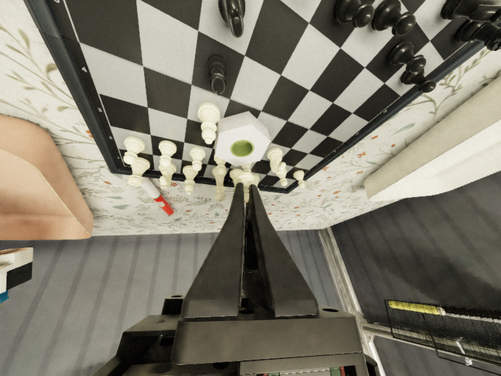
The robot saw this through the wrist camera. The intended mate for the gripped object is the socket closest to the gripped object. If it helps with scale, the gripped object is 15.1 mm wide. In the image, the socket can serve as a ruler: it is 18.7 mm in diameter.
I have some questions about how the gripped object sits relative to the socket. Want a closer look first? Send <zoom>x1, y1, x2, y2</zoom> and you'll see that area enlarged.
<zoom>200, 120, 300, 220</zoom>
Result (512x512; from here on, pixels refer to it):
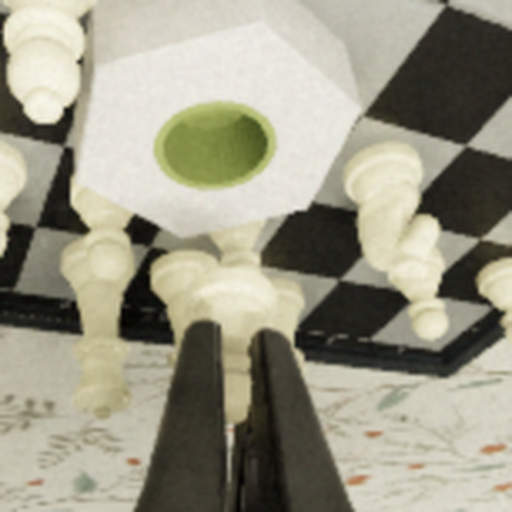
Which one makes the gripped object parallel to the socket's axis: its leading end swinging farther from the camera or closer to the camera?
closer
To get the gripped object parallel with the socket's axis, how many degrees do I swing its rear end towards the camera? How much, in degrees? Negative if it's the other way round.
-8
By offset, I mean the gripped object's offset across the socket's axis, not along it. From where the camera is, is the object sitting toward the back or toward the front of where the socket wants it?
back
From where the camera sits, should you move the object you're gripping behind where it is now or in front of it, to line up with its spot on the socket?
In front
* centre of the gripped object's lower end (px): [231, 296]
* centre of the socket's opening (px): [215, 148]
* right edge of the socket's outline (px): [267, 142]
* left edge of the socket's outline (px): [163, 155]
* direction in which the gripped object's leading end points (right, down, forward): [-0.01, -0.80, 0.60]
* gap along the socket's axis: 0.0290 m
